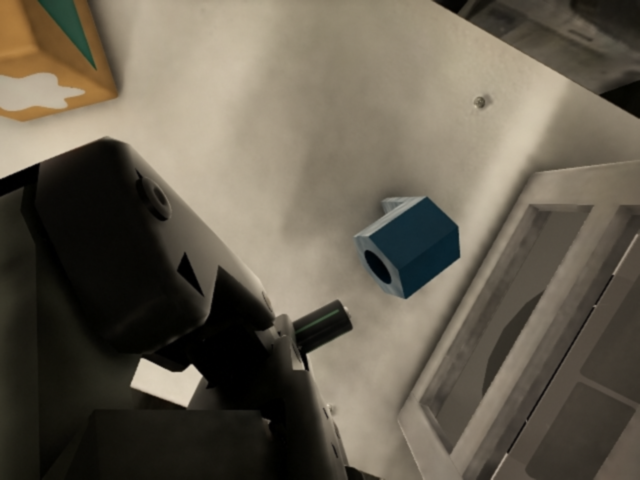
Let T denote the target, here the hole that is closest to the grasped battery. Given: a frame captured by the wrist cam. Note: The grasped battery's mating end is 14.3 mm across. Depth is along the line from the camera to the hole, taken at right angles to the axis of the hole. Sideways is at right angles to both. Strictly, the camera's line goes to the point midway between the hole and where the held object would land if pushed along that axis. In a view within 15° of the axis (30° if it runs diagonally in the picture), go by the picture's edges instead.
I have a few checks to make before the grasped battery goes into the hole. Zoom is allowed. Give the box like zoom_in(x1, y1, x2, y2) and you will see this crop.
zoom_in(280, 210, 480, 410)
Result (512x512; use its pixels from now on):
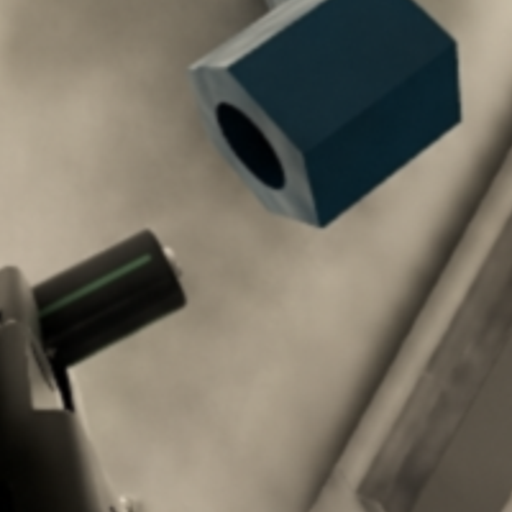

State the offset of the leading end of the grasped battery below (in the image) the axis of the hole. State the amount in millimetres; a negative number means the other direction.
8

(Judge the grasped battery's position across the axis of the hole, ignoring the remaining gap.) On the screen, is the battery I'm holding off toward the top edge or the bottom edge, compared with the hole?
bottom

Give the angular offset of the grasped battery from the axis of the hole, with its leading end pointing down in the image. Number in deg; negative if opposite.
9

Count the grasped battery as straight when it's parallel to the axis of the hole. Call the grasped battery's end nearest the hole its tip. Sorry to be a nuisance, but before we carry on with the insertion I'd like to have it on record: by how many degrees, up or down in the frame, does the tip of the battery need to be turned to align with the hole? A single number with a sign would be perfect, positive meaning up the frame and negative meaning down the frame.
+9°

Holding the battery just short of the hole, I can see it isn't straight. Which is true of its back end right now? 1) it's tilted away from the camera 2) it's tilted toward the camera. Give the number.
1

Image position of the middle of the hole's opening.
(249, 146)

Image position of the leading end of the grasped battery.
(176, 260)

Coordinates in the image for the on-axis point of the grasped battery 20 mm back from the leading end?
(66, 316)

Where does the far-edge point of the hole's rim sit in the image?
(237, 157)

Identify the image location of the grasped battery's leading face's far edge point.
(174, 261)

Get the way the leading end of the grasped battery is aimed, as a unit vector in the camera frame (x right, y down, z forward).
[0.90, -0.44, 0.07]

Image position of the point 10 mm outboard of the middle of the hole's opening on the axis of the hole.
(204, 178)

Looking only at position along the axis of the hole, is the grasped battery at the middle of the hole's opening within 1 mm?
No

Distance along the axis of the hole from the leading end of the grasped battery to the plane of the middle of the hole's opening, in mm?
22 mm

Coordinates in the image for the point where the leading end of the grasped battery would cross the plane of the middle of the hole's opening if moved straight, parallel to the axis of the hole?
(278, 184)

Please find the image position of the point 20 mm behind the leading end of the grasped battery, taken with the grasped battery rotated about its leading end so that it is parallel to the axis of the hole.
(76, 334)
